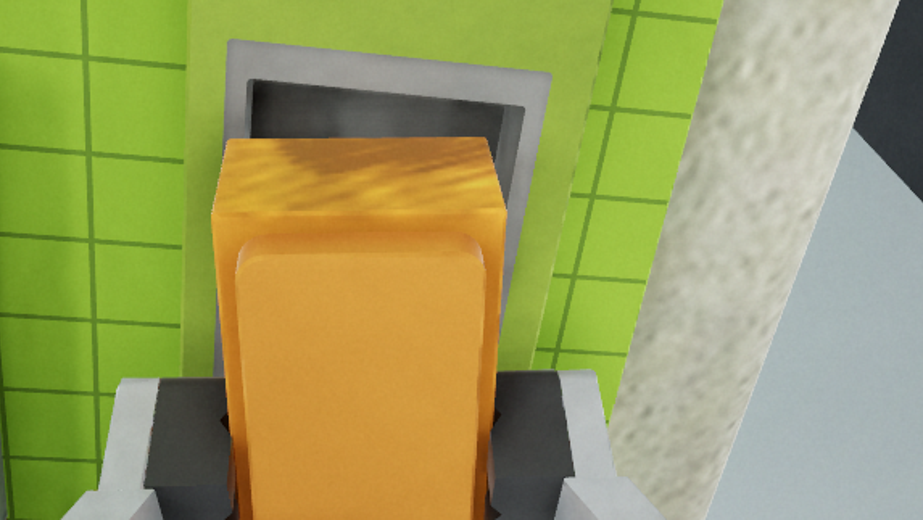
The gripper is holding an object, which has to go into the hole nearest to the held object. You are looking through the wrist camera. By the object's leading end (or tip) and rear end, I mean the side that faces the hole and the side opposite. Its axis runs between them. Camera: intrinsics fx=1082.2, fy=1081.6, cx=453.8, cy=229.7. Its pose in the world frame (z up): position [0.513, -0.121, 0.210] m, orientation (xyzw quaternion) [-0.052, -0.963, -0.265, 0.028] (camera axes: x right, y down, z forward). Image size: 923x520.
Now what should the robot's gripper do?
Roll the object 6° clockwise, as seen from its rear end. Then guide it straight in.
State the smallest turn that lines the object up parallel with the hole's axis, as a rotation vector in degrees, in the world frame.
[-1, 1, 0]
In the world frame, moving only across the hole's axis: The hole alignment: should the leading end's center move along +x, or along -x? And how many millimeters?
0 mm
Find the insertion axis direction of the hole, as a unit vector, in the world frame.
[0.00, 0.00, -1.00]
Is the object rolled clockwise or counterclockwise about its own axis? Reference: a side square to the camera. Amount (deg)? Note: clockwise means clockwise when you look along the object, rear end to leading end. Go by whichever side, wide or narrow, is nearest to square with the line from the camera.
clockwise, 1°
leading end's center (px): (360, 349)
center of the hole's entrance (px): (362, 309)
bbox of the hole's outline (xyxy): [226, 78, 526, 489]
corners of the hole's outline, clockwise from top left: (247, 78), (526, 106), (452, 489), (226, 478)
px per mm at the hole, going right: 6.9
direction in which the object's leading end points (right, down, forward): [-0.09, -0.49, 0.86]
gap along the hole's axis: 10 mm
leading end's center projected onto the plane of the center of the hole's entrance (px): (360, 308)
